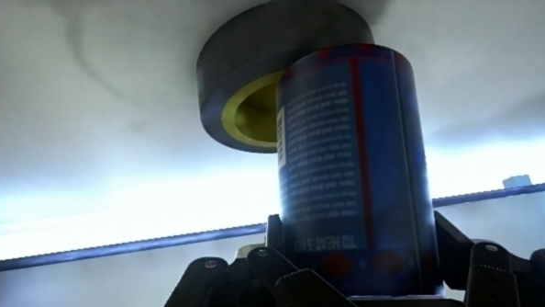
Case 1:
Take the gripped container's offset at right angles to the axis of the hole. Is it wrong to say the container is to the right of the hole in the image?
No
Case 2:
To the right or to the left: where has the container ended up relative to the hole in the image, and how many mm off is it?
To the right, 31 mm
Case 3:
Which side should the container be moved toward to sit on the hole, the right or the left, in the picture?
left
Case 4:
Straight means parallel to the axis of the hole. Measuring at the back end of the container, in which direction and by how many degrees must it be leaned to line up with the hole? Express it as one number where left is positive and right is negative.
-8°
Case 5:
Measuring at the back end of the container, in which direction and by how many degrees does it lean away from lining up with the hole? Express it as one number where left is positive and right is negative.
+8°
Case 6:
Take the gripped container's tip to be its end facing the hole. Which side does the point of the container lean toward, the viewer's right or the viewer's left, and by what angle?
The viewer's right, 8°
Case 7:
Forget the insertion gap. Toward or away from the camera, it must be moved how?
Away from the camera
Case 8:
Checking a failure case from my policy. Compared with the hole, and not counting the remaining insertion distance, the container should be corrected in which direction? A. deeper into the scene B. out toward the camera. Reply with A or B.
A
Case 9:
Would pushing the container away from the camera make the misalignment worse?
No
